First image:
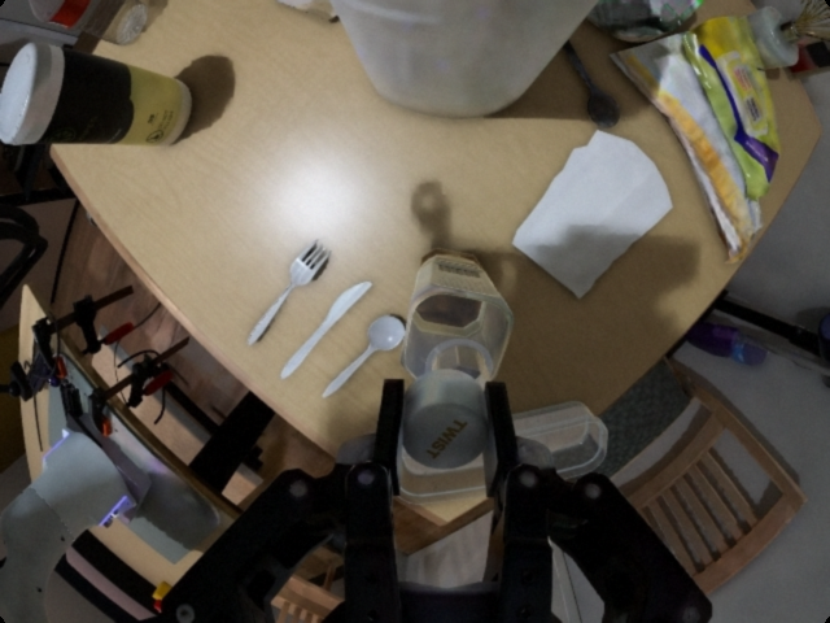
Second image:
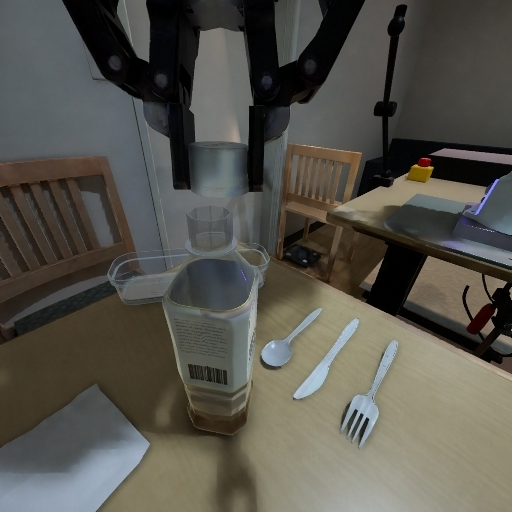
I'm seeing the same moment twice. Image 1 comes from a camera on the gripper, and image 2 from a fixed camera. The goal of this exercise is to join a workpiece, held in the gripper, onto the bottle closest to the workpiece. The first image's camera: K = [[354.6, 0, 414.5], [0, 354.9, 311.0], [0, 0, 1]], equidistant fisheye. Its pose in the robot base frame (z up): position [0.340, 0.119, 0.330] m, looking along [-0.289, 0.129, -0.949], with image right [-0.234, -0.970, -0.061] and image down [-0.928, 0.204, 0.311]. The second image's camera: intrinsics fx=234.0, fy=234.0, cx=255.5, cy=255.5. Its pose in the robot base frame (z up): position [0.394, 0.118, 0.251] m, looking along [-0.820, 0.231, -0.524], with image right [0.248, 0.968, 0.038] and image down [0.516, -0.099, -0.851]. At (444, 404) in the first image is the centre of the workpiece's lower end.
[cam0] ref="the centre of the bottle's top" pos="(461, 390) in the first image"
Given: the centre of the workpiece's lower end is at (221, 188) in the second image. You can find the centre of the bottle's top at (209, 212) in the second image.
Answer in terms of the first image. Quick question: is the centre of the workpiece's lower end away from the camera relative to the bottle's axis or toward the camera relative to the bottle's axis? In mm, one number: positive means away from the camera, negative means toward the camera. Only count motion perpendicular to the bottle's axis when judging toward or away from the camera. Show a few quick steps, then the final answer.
The first image: leading end at (444, 404), bottle at (461, 390)
The second image: leading end at (221, 188), bottle at (209, 212)
Let g be the gap along the axis, d the offset away from the first image's camera, and s the offset to the right in the first image
s ≈ -7.3 mm
In the first image it looks 4.7 mm out along the axis: 0.52 g + 0.86 d + 0.04 s = 4.7
In the second image it looks 12.6 mm out along the axis: 0.93 g + 0.36 d + 0.03 s = 12.6
Solving: g = 15.1 mm, d = -3.3 mm
So: -3.3
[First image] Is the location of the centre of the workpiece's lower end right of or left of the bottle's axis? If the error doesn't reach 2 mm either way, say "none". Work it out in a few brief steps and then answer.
Leading end at (444, 404), bottle at (461, 390)
Gap along the axis ≈ 15.0 mm
Pushed straight on, it lands at (443, 385)
Its miss has a component of 17.1 px left
Scale that way ≈ 2.36 px/mm
Offset = 17.1 / 2.36 = 7.2 mm
So: Left
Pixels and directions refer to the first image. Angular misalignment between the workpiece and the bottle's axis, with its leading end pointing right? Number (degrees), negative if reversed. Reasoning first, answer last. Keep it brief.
Leading end at (444, 404)
20 mm back along its center line: (444, 436)
If it were straight, that would be at (444, 436)
The difference has a component of 0.0 px right
At about 2.98 px/mm, that's 0.0 / 2.98 = 0.0 mm
Its back end leans asin(0.0 / 20) = 0° that way
So: 0
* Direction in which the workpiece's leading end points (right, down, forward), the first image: [0.06, -0.30, 0.95]
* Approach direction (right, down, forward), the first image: [0.06, -0.31, 0.95]
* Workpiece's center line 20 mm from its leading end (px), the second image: (219, 148)
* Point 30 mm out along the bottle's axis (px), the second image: (205, 157)
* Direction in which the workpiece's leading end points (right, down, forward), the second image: [-0.04, 0.85, 0.53]
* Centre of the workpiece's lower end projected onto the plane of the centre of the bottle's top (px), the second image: (222, 214)
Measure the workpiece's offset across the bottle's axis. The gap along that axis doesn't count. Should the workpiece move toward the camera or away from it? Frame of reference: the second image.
away
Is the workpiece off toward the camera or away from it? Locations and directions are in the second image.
toward
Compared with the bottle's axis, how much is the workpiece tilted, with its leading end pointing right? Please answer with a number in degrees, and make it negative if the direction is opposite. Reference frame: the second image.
0
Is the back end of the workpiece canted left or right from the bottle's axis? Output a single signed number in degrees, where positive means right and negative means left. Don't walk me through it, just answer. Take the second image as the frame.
0
